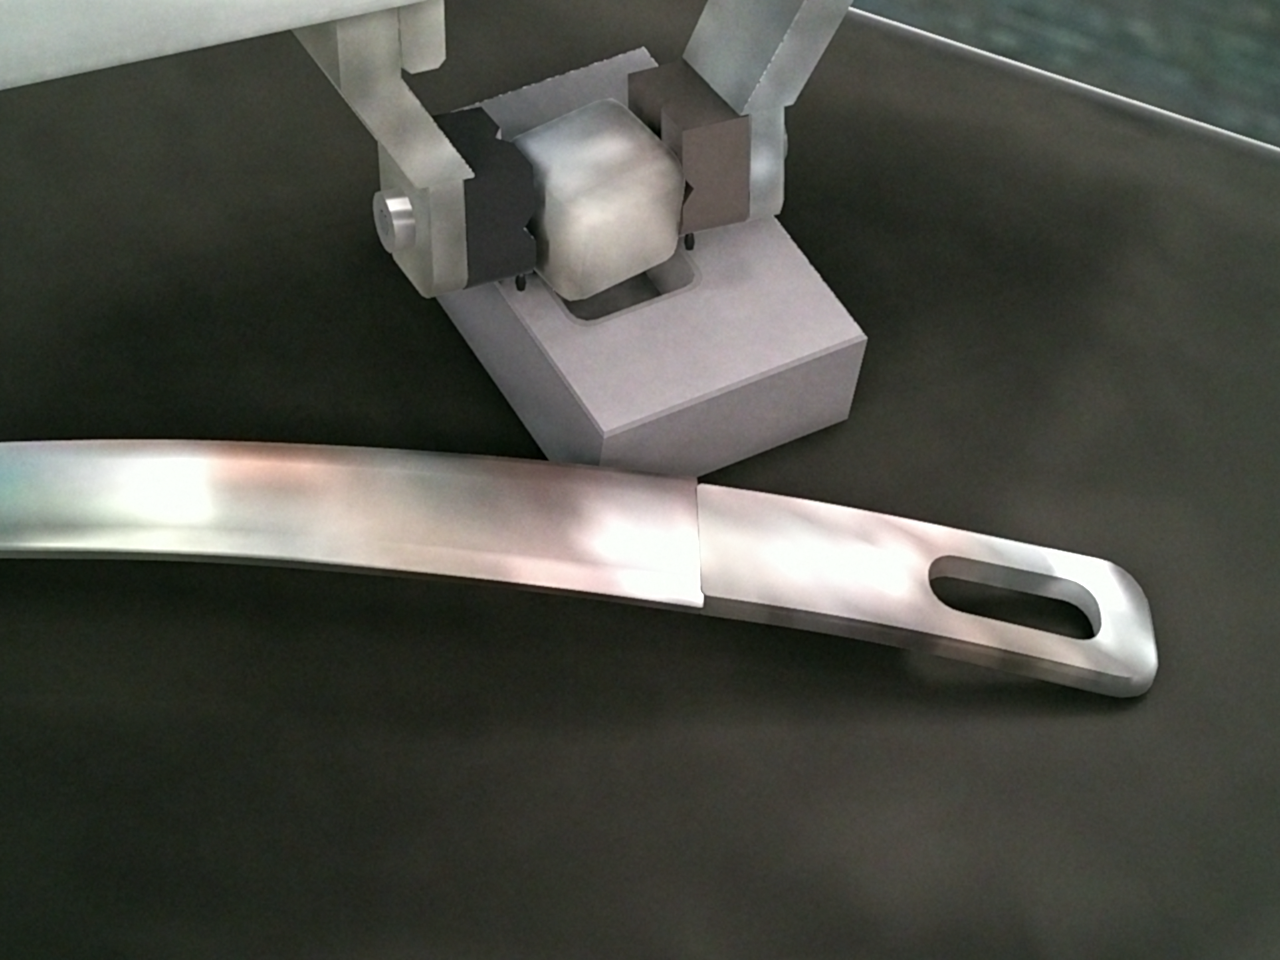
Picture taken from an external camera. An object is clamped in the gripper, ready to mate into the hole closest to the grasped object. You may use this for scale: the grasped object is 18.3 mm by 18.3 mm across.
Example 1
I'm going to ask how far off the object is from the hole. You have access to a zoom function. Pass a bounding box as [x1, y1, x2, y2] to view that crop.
[480, 110, 820, 450]
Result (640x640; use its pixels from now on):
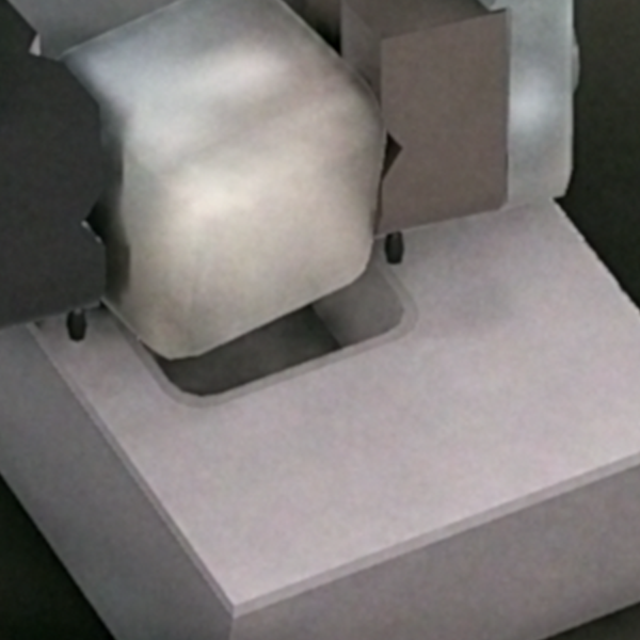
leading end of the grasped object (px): x=198, y=262
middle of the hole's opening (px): x=235, y=271
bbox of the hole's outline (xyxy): [54, 141, 417, 406]
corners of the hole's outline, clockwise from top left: x=54, y=222, x=283, y=141, x=417, y=321, x=186, y=406
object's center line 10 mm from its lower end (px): x=210, y=158
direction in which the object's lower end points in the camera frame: [-0.09, 0.67, 0.74]
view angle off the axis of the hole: 42 degrees
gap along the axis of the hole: 4.3 mm
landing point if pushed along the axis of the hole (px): x=192, y=302
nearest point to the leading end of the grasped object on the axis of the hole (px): x=242, y=231
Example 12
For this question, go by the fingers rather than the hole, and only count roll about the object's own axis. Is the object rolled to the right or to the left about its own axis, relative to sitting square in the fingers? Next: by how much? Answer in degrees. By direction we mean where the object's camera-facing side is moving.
14 degrees right
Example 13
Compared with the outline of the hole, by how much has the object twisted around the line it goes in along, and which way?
Anticlockwise, 6°.
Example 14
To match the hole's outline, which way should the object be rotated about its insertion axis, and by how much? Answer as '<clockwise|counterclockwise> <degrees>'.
clockwise 6
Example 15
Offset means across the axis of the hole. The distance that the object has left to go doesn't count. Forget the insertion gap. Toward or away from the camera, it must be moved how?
Away from the camera
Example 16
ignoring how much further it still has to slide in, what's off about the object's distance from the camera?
it's too close
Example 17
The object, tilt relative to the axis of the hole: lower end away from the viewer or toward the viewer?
toward
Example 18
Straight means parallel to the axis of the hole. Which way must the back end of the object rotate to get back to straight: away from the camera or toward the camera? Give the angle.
Toward the camera, 3°
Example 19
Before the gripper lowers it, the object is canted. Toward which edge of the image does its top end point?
Left
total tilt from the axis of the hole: 4 degrees
